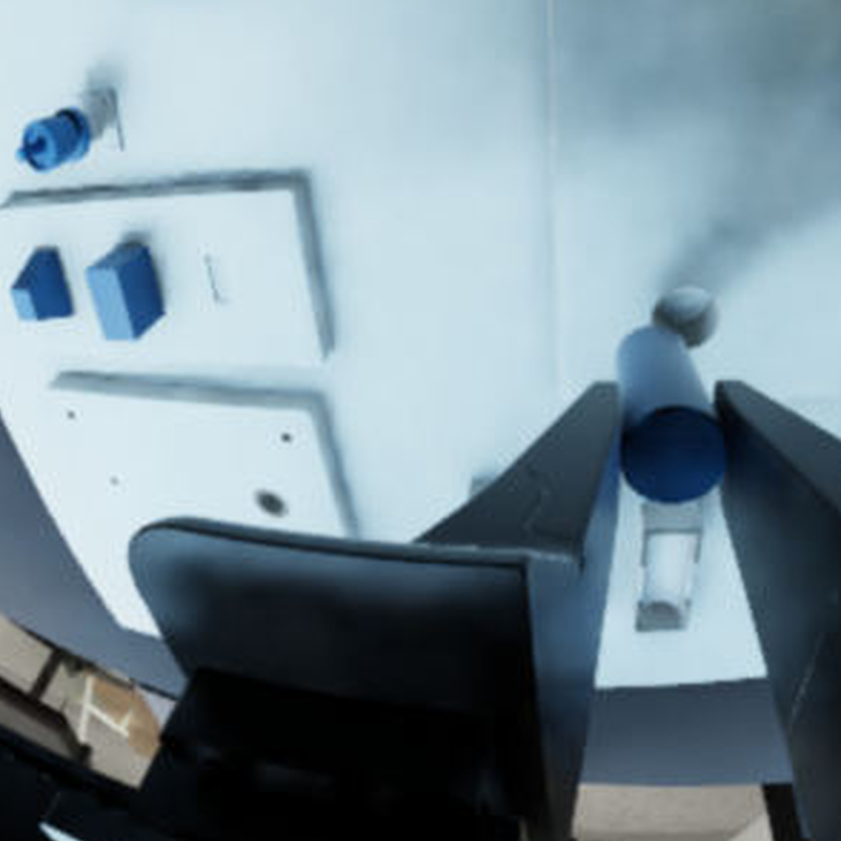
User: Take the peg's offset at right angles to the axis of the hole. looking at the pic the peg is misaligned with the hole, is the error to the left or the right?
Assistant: to the left
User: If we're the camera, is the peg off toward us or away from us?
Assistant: toward us
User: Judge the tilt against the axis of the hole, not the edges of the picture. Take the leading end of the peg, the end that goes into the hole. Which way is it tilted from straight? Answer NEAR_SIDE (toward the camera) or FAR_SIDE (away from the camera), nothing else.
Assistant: FAR_SIDE
